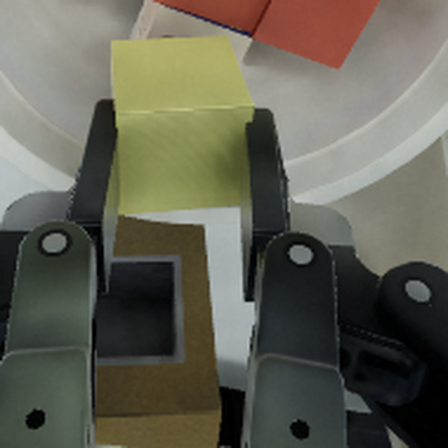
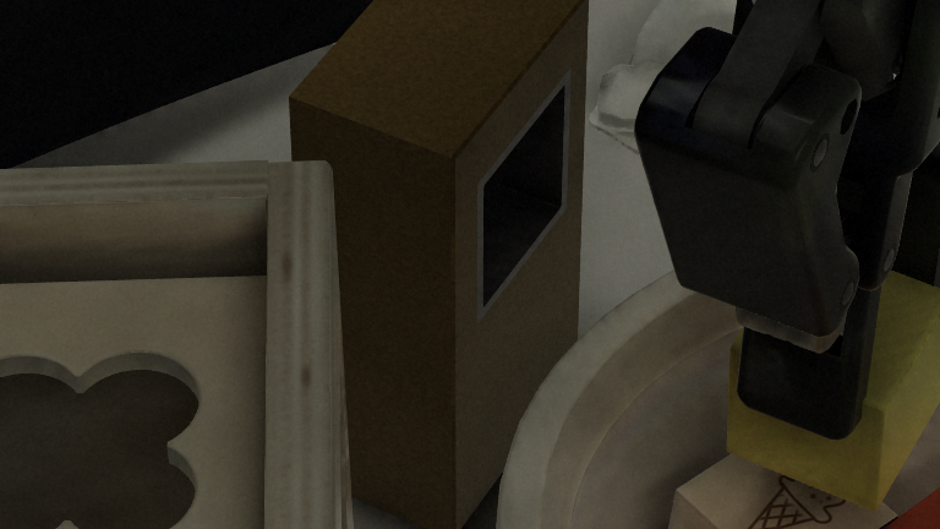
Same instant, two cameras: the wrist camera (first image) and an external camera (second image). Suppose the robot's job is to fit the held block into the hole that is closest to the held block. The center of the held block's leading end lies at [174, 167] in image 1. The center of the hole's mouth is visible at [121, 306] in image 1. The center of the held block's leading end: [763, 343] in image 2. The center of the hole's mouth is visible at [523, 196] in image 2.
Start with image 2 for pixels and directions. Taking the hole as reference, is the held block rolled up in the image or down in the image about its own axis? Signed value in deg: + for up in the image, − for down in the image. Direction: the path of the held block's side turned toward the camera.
-5
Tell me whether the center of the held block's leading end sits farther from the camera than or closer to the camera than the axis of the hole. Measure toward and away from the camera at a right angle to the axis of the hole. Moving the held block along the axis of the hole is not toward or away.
Closer
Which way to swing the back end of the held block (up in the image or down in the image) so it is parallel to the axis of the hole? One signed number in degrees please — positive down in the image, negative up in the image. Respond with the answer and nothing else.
0
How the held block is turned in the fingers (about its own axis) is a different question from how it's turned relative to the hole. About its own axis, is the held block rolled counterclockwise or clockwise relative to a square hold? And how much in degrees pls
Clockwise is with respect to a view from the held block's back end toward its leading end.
Counterclockwise, 10°
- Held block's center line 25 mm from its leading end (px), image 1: [177, 88]
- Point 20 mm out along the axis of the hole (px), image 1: [121, 261]
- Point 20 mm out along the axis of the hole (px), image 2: [618, 232]
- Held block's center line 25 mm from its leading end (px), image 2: [889, 393]
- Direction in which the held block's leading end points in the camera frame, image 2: [-0.88, -0.35, 0.34]
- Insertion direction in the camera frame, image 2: [-0.88, -0.34, 0.34]
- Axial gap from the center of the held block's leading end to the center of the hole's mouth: 5.7 cm
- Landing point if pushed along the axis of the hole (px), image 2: [488, 237]
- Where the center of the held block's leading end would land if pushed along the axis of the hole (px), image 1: [168, 307]
